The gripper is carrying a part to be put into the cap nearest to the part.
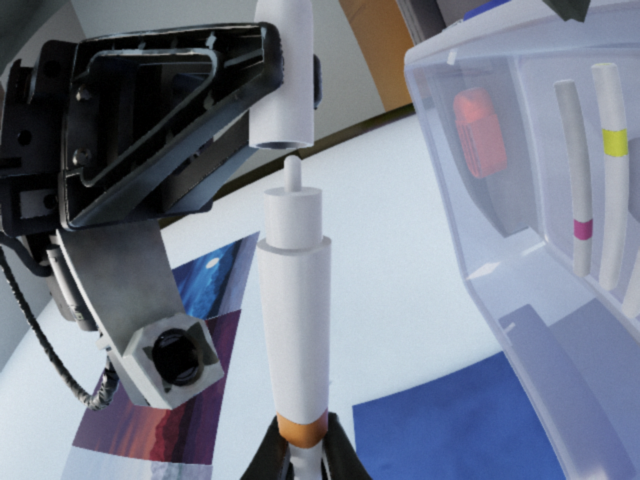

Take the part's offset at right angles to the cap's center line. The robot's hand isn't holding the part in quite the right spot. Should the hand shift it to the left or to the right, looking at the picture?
It should shift it to the left.
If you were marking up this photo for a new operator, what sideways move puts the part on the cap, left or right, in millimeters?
Left, 2 mm
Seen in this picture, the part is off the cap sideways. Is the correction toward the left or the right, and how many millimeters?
Toward the left, 2 mm
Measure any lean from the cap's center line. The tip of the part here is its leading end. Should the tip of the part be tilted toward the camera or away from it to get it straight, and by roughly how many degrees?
Away from the camera, 9°
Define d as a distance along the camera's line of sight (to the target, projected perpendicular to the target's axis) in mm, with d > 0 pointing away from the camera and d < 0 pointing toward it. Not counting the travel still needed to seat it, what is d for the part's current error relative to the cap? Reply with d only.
-13
